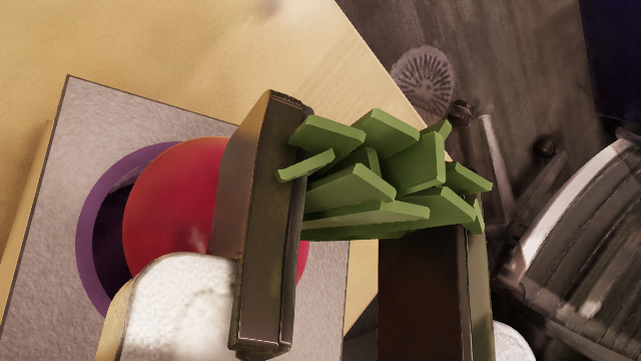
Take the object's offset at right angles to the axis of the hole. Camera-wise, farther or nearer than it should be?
Farther
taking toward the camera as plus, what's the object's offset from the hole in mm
-3.2 mm
